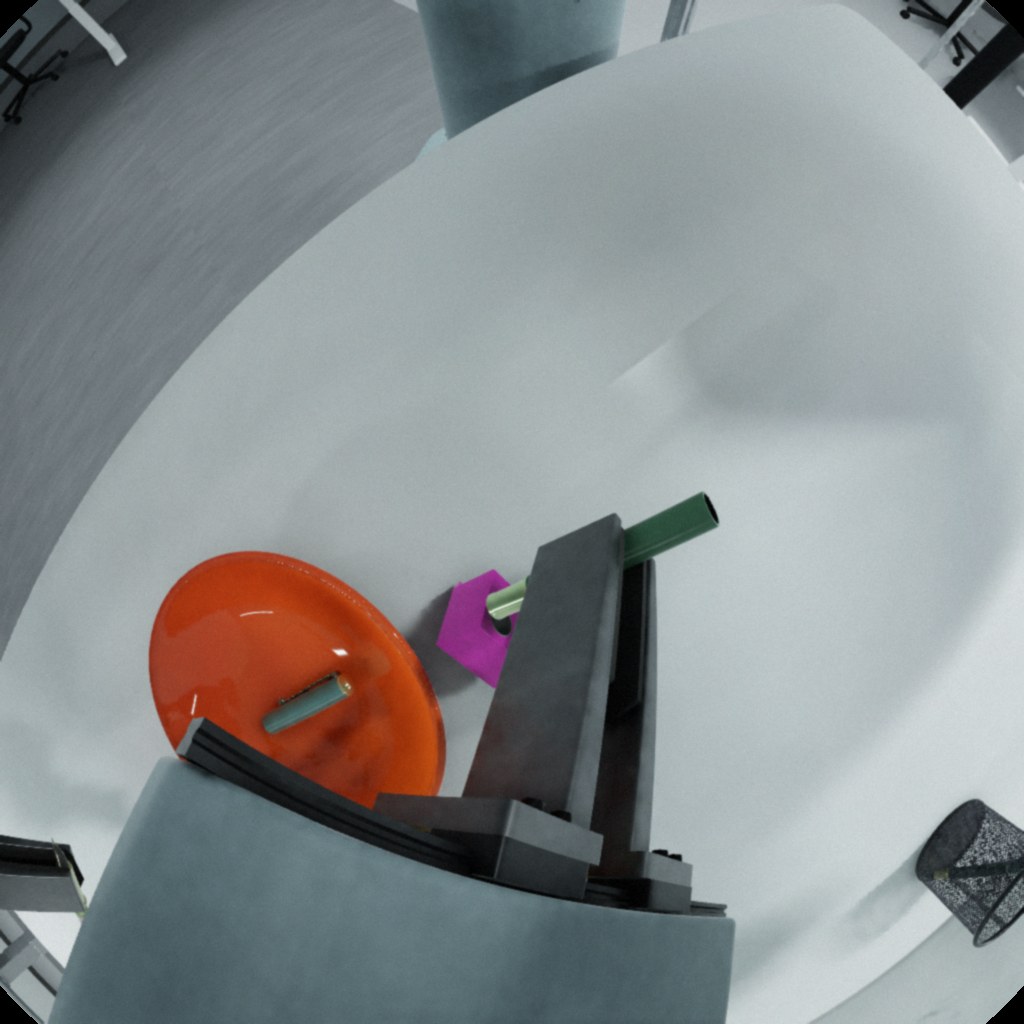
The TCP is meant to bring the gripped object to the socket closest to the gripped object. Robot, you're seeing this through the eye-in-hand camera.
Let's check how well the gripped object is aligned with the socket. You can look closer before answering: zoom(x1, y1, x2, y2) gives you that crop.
zoom(440, 550, 550, 660)
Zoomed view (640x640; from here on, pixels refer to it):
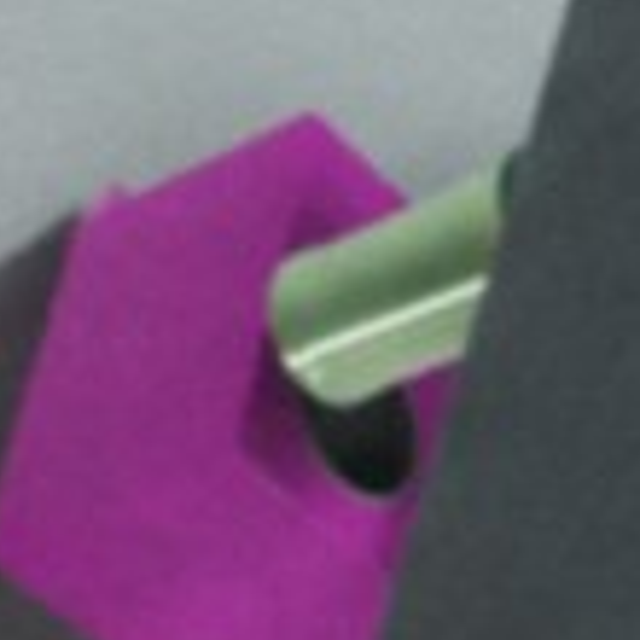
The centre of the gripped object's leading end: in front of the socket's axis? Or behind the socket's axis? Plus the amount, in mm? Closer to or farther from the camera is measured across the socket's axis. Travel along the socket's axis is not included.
8.4 mm in front
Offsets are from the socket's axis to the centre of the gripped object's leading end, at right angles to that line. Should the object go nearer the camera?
No
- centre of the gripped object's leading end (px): [316, 332]
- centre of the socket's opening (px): [358, 412]
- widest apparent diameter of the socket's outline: 177 px
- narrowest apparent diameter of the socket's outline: 102 px
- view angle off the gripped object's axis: 52°
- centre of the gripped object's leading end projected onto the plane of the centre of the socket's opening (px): [253, 359]
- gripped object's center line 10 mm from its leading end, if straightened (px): [441, 277]
